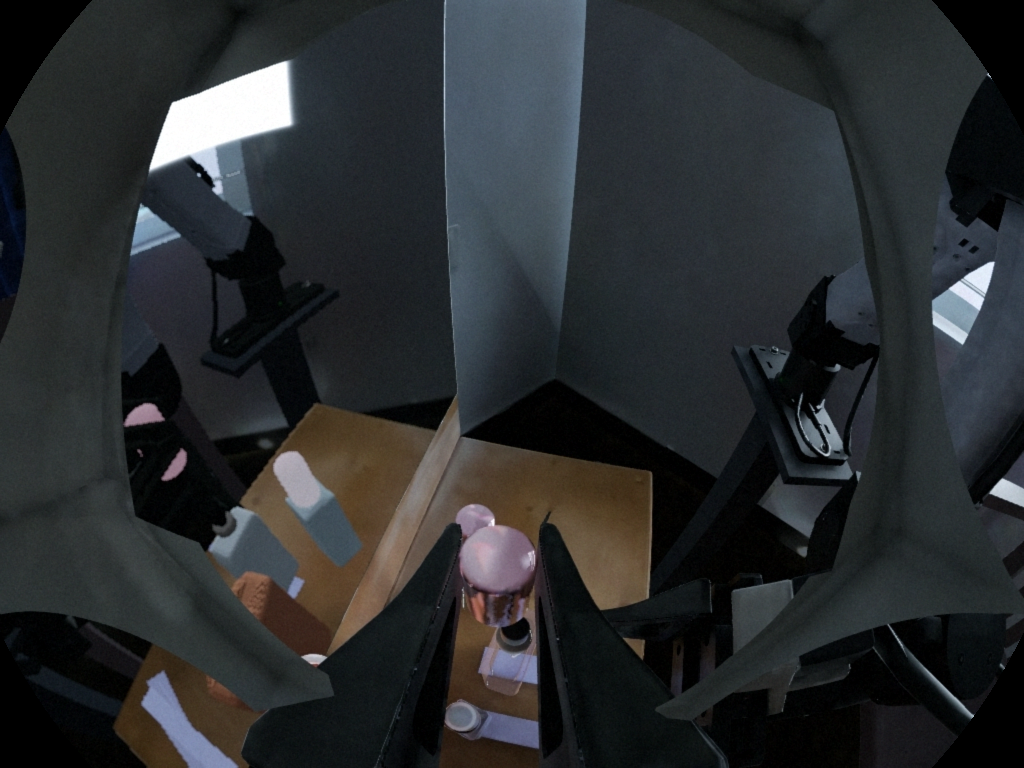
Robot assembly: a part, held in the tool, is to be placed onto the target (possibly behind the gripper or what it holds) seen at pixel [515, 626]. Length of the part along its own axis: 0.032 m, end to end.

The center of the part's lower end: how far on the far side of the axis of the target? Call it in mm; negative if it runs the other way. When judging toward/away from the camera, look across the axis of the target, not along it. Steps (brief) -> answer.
Leading end at (498, 598), target at (515, 626)
Gap along the axis ≈ 41.7 mm
Pushed straight on, it lands at (498, 632)
Its miss has a component of 6.2 px to the near side
Scale that way ≈ 2.32 px/mm
Offset = 6.2 / 2.32 = 2.7 mm
Answer: -2.7
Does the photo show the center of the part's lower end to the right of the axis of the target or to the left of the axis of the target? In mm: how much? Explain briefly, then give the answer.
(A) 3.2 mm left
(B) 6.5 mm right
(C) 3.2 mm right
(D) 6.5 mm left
Leading end at (498, 598), target at (515, 626)
Gap along the axis ≈ 41.7 mm
Pushed straight on, it lands at (498, 632)
Its miss has a component of 16.6 px left
Scale that way ≈ 2.57 px/mm
Offset = 16.6 / 2.57 = 6.5 mm
Answer: D
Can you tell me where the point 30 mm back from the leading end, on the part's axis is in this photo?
(498, 557)
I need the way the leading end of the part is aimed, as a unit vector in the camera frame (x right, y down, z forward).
[-0.03, 0.77, 0.63]
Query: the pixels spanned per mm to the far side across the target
2.3
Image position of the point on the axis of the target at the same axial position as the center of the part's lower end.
(520, 591)
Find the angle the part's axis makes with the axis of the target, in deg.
0°
